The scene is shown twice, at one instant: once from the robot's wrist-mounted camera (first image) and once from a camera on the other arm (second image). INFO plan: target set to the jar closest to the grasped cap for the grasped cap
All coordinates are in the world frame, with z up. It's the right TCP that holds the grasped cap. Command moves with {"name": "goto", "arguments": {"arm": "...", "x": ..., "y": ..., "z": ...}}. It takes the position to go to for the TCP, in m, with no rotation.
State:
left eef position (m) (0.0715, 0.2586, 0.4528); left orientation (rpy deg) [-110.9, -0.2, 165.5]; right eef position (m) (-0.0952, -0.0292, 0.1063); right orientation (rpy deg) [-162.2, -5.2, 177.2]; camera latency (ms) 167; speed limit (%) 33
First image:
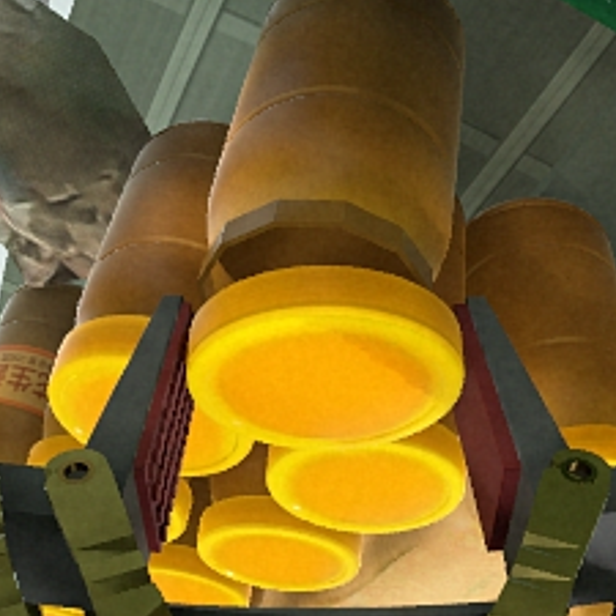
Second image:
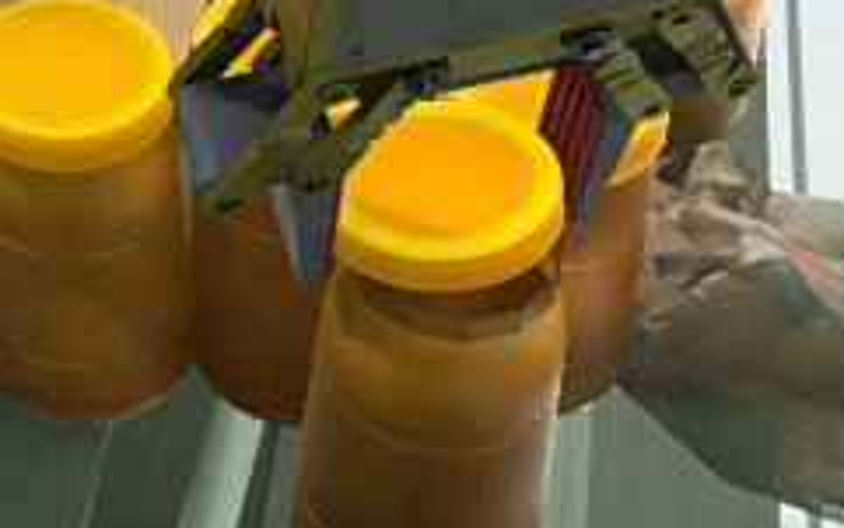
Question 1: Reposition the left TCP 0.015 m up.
{"name": "goto", "arguments": {"arm": "left", "x": 0.0715, "y": 0.2586, "z": 0.4678}}

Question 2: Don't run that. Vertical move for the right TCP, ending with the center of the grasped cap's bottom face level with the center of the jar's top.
{"name": "goto", "arguments": {"arm": "right", "x": -0.0952, "y": -0.0292, "z": 0.0987}}
